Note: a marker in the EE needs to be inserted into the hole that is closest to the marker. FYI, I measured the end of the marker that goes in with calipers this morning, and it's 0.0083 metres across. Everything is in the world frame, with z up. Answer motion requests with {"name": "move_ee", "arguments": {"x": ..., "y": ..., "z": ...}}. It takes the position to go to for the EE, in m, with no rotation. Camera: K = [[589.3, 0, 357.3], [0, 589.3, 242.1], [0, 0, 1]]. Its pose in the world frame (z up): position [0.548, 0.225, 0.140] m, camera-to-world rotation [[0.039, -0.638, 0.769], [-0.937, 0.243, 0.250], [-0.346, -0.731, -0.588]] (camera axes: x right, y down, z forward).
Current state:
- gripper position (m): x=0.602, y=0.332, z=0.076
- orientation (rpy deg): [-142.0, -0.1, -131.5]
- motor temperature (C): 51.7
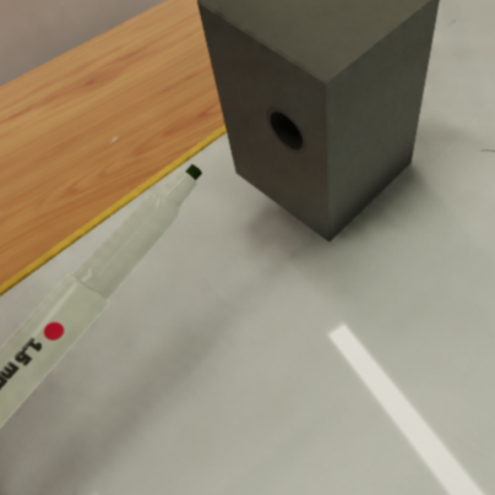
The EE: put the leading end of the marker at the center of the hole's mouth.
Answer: {"name": "move_ee", "arguments": {"x": 0.620, "y": 0.316, "z": 0.070}}
